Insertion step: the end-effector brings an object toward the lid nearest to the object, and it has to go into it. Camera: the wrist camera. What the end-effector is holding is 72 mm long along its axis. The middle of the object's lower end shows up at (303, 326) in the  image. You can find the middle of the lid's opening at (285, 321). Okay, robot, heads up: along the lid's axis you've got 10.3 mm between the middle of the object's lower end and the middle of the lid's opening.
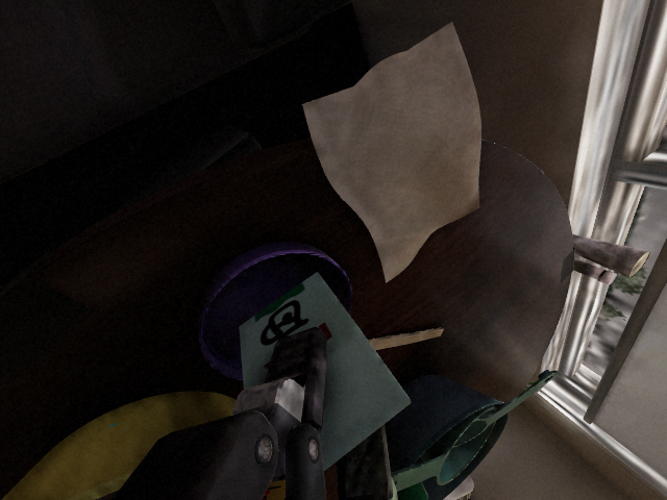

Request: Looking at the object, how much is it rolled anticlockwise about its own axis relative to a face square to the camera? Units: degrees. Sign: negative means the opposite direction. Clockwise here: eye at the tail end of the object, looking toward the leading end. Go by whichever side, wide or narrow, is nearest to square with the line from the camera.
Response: 13

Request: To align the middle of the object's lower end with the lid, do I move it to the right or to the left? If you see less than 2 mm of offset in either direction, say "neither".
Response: left

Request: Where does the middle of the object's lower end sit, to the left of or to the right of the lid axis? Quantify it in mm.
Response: 7 mm right

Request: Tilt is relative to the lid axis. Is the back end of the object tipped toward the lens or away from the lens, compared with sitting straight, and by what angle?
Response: Toward the lens, 9°

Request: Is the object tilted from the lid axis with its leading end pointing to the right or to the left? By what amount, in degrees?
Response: 5° right

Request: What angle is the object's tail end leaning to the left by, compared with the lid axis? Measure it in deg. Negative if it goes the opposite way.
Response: 5
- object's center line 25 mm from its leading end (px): (315, 355)
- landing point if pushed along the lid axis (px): (296, 316)
